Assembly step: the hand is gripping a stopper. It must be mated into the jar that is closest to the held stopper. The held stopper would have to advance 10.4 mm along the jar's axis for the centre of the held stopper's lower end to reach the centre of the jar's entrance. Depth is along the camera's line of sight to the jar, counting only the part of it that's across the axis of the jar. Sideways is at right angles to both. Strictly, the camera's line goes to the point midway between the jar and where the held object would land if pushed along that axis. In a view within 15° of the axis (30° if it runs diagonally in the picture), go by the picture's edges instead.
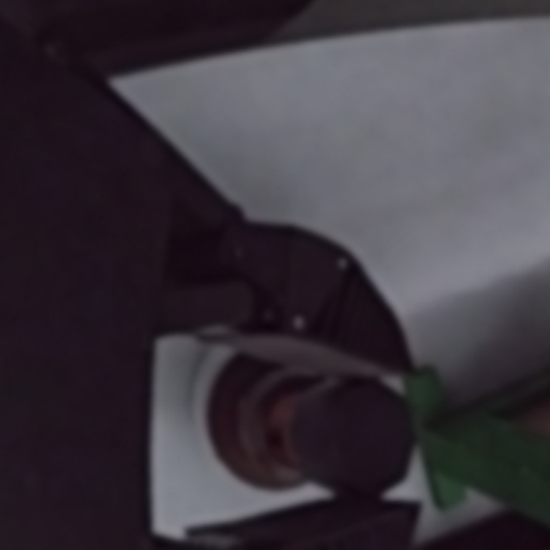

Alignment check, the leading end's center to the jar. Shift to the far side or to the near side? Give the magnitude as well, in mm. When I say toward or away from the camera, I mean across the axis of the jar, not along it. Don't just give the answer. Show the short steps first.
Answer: Leading end at x=308, y=436, jar at x=303, y=429
Gap along the axis ≈ 10.4 mm
Pushed straight in, it lands at x=296, y=428
Its miss has a component of 6.7 px to the near side
Scale that way ≈ 3.01 px/mm
Offset = 6.7 / 3.01 = 2.2 mm
=> 2.2 mm to the far side
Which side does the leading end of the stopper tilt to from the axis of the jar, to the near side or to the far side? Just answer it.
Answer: near side
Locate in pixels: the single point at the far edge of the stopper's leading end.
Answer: x=331, y=453
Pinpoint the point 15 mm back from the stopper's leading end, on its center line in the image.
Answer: x=342, y=437
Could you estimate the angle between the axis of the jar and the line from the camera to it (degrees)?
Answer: 25
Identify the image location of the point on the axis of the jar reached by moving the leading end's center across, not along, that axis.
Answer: x=315, y=438
